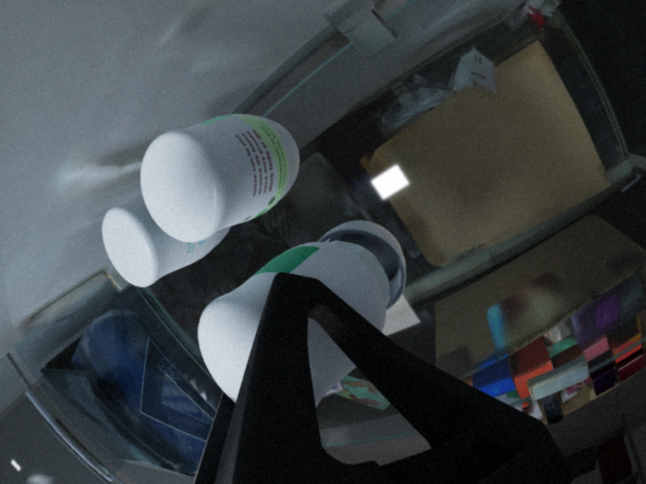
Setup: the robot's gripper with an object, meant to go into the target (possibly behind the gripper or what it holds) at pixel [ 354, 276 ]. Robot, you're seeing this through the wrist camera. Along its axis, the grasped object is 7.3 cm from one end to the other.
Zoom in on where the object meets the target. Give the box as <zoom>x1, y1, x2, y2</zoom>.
<zoom>260, 190, 460, 390</zoom>
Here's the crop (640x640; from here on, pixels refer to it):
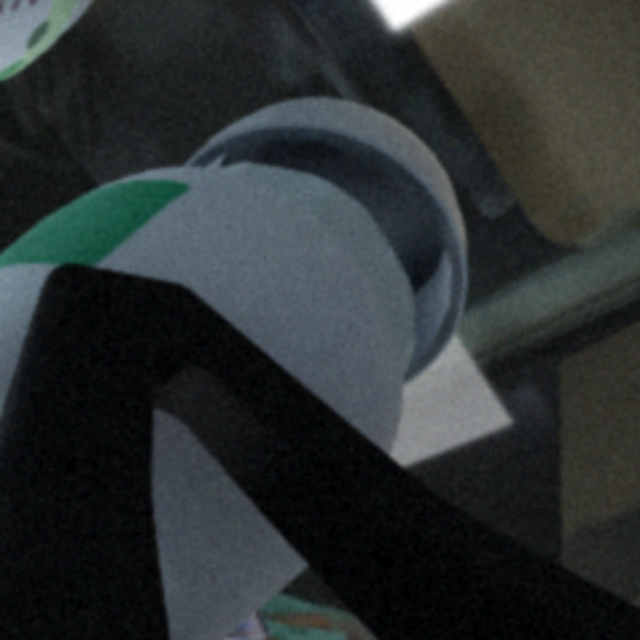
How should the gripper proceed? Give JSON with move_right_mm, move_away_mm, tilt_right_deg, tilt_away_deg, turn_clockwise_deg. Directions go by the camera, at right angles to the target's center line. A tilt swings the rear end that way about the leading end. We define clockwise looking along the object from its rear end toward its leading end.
{"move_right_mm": 2.6, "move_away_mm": 0.4, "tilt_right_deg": 12, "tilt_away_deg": 4, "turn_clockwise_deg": 0}
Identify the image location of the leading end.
[270, 308]
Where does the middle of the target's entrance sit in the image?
[303, 275]
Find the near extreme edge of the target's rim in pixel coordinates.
[359, 152]
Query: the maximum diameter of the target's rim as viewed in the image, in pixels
289
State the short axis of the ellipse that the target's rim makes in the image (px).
246
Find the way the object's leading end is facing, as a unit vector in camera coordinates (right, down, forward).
[0.46, -0.23, 0.86]
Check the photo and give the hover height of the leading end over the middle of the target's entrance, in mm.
13.0
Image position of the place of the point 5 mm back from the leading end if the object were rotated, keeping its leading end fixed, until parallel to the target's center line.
[262, 325]
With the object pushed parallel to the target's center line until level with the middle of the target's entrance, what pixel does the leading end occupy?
[289, 267]
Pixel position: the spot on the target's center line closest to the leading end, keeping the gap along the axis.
[285, 317]
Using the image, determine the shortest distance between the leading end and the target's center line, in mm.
2.6
